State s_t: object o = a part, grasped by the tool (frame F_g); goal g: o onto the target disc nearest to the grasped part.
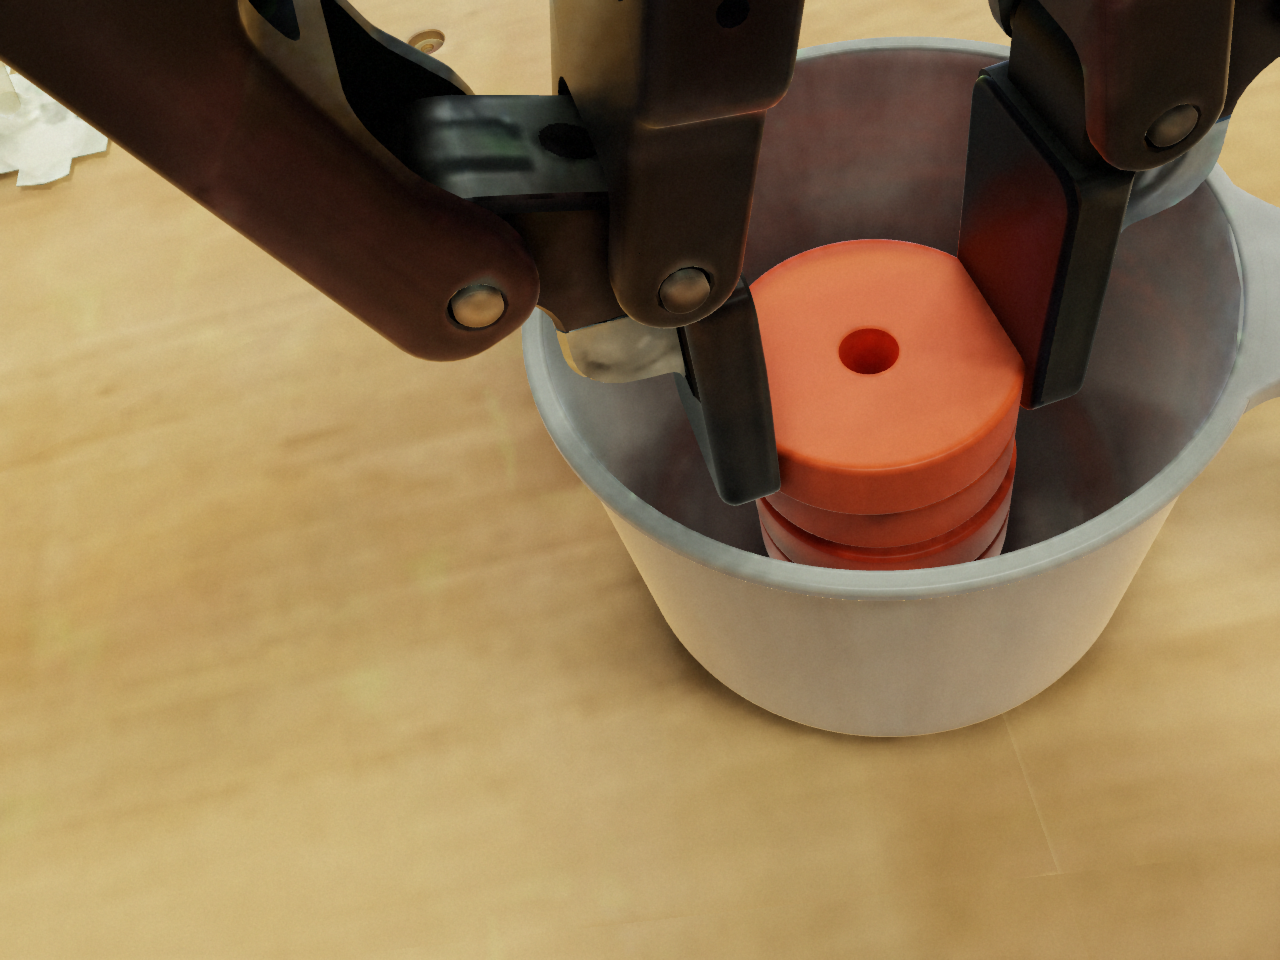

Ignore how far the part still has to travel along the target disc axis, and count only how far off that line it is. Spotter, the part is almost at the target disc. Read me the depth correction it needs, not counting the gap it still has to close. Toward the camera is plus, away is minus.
-5.8 mm

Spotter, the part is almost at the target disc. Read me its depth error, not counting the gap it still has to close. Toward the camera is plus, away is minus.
+5.8 mm

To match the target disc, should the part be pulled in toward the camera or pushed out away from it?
Pushed out

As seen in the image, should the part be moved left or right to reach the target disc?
Right

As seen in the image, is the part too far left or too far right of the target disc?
Too far left
